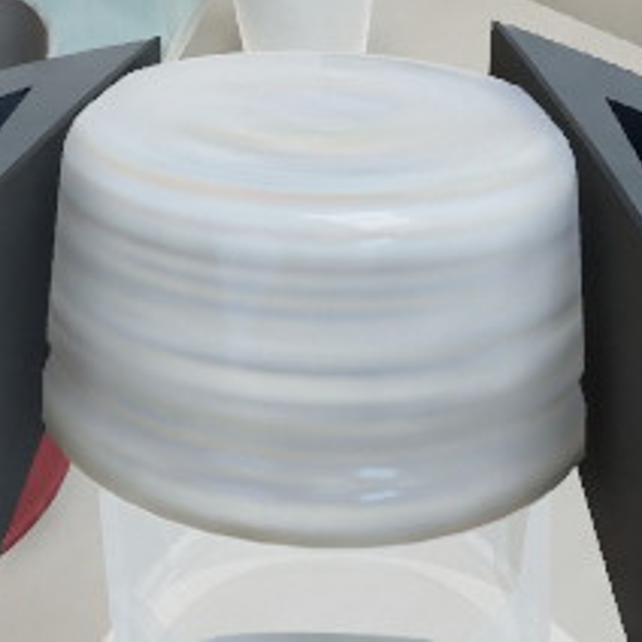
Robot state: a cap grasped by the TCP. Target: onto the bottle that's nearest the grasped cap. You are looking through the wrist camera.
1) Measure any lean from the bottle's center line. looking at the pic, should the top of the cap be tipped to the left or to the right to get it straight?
left
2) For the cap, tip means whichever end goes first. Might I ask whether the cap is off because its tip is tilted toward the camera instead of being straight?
Yes
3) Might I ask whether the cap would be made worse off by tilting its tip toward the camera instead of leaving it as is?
Yes
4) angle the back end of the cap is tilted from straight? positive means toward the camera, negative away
-16°
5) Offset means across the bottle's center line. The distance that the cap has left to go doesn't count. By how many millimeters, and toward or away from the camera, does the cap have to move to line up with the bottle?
2 mm away from the camera.
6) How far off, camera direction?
2 mm too close to the camera.
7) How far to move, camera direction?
2 mm away from the camera.
